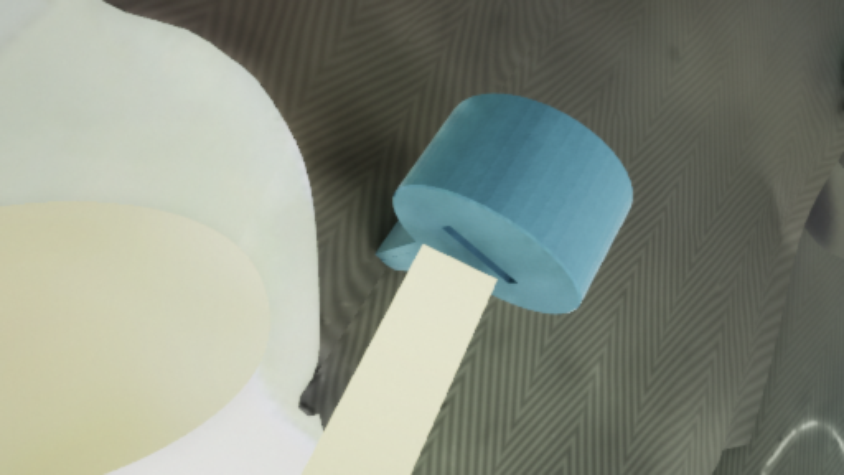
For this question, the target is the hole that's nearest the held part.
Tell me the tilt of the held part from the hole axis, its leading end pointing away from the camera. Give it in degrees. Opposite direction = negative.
4
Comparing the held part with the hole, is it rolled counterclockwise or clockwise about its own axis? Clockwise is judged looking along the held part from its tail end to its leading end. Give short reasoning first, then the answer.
Across its leading end, its midline runs from (422, 244) to (497, 279)
Matched to the hole, that would run from (427, 239) to (489, 283)
So it's rolled about 26° counterclockwise
Answer: Counterclockwise
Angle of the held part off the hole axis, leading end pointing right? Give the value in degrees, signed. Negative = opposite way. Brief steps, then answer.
Leading end at (459, 261)
50 mm back along its center line: (382, 420)
If it were straight, that would be at (366, 410)
The difference has a component of 19.1 px right
At about 3.75 px/mm, that's 19.1 / 3.75 = 5.1 mm
Its tail end leans asin(5.1 / 50) = 6° that way, so its leading end points left
Answer: -6
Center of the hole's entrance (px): (479, 255)
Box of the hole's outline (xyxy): [440, 225, 518, 283]
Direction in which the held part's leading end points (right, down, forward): [0.44, -0.82, 0.37]
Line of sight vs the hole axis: 71°
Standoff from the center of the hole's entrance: 5.1 mm
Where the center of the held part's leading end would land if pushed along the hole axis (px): (468, 248)
